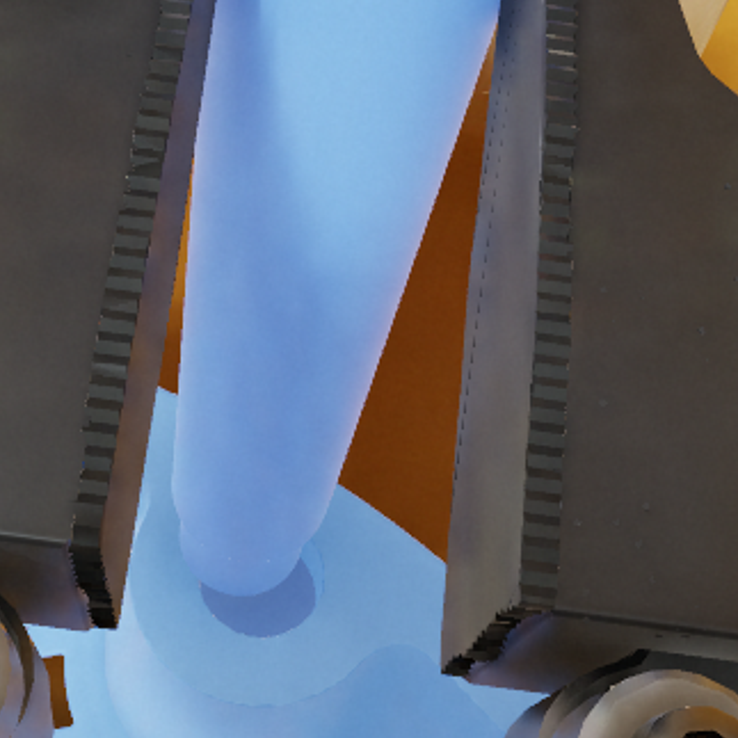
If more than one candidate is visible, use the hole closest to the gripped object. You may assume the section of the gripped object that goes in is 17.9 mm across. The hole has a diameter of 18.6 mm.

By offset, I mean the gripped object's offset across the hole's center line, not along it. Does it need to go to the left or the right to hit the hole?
right

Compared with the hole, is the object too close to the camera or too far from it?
Too far

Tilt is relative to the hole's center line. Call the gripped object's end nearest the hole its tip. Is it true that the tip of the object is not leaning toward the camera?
No
